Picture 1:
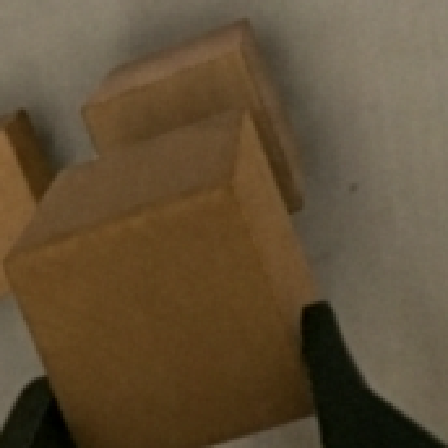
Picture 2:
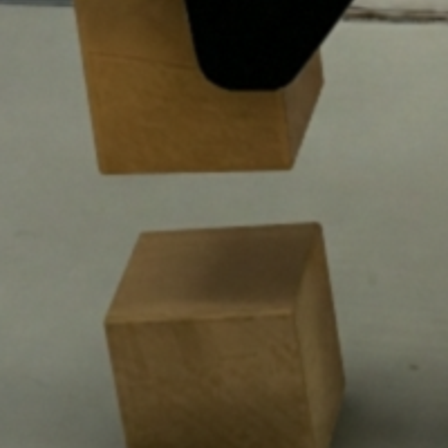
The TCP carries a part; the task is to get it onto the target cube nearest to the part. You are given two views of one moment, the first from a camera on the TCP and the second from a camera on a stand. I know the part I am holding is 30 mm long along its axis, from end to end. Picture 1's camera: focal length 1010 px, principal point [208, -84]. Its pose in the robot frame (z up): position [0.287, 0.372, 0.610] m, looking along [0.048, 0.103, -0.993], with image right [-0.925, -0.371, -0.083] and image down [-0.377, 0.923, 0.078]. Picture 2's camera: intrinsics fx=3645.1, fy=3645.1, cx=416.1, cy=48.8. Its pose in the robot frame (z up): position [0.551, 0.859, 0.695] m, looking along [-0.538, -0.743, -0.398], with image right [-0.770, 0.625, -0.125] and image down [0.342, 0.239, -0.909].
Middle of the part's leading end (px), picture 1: [187, 230]
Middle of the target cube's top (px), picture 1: [190, 160]
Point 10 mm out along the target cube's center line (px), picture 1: [184, 180]
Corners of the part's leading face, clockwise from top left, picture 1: [57, 169], [246, 103], [318, 291], [131, 352]
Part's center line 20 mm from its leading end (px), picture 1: [170, 296]
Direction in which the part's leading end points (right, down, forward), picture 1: [0.09, -0.11, 0.99]
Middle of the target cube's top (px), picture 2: [213, 268]
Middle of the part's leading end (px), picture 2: [214, 130]
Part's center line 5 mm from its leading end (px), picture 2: [210, 100]
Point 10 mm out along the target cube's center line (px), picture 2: [204, 211]
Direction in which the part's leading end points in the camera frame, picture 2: [0.10, 0.90, 0.42]
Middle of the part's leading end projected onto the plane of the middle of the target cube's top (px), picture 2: [236, 265]
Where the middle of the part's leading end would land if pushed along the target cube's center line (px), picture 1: [201, 177]
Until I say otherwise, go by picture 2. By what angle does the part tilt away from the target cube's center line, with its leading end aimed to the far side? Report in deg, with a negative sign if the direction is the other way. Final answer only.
1.5
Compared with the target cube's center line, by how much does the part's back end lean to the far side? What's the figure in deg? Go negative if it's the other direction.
-1.5
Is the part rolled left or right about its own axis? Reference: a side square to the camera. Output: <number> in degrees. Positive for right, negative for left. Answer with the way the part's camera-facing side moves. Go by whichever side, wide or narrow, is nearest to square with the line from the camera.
-14.3
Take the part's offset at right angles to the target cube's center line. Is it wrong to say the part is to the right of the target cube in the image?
No
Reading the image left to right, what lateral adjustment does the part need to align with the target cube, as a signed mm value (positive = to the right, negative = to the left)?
-3.5 mm
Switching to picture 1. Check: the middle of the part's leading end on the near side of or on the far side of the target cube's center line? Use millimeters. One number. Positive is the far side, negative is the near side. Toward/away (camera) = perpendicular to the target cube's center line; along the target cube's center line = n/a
2.3
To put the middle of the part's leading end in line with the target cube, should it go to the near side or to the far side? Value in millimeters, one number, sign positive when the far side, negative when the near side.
-2.3
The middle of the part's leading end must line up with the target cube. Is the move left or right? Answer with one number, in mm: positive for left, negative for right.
2.6
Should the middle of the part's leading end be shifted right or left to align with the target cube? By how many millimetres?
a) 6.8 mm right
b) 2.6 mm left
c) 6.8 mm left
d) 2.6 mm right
b
